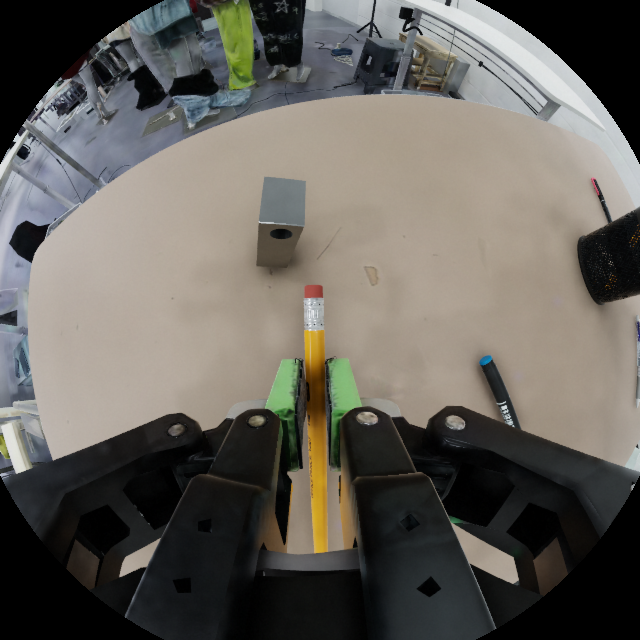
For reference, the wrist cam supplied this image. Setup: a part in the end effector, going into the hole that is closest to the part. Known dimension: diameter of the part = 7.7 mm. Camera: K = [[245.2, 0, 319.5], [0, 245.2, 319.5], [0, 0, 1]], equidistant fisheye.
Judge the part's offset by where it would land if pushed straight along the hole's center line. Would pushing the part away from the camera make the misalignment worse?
No
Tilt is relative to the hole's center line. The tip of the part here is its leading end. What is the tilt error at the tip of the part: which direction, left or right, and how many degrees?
Left, 2°
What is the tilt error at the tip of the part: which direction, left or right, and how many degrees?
Left, 2°
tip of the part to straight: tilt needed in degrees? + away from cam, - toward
+9°
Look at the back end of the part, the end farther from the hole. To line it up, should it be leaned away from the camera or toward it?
Toward it
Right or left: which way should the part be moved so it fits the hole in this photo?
left
